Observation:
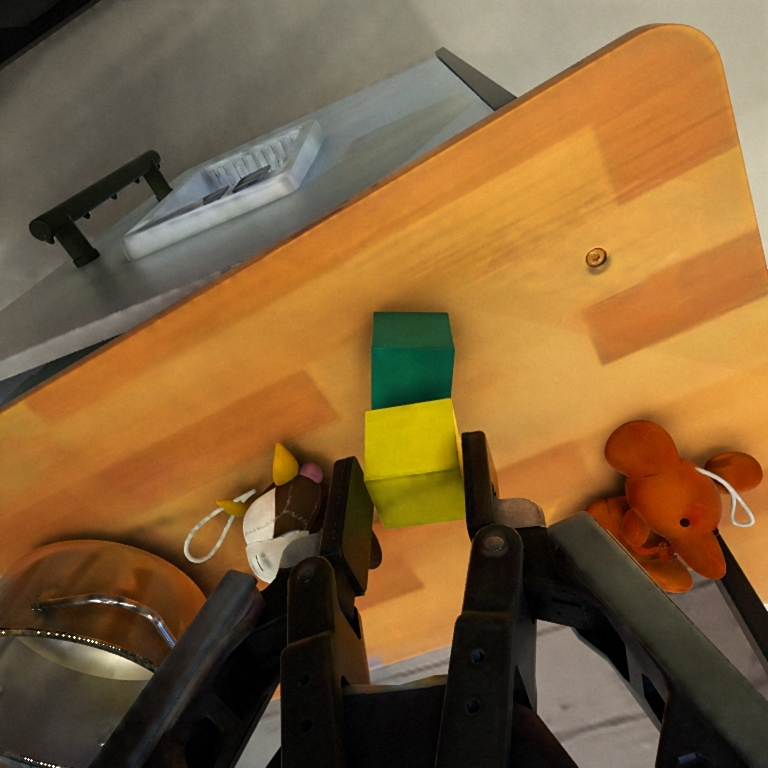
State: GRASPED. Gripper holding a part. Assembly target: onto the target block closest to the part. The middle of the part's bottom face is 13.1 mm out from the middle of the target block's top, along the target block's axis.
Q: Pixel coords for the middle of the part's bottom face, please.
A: (415, 431)
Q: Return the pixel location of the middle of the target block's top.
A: (411, 383)
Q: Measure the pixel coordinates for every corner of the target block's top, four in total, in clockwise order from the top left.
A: (370, 347), (456, 348), (449, 417), (370, 416)
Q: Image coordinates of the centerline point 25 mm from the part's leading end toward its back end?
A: (418, 491)
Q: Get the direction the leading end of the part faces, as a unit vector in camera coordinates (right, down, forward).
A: [-0.01, -0.71, 0.71]
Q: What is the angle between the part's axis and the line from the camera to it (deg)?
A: 50°
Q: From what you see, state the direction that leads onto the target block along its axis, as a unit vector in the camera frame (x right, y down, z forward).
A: [0.01, -0.55, 0.84]
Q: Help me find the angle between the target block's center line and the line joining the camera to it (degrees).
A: 33°
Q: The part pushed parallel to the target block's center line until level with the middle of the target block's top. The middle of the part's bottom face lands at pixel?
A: (414, 409)
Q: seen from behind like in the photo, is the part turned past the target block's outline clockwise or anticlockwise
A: anticlockwise
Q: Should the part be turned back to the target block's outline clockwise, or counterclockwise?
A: clockwise
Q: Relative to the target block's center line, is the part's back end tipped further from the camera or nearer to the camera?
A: further
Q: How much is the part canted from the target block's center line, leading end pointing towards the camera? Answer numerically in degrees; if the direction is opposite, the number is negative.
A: 12
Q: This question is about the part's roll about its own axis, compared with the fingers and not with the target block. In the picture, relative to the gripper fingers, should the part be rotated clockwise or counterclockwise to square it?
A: It should be rotated counterclockwise.
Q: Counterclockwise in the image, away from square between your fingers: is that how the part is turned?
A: No
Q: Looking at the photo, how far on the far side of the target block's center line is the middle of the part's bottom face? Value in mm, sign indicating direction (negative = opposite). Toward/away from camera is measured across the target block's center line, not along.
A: 11.4
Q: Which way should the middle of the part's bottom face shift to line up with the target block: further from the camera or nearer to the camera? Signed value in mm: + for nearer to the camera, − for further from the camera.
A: 11.4
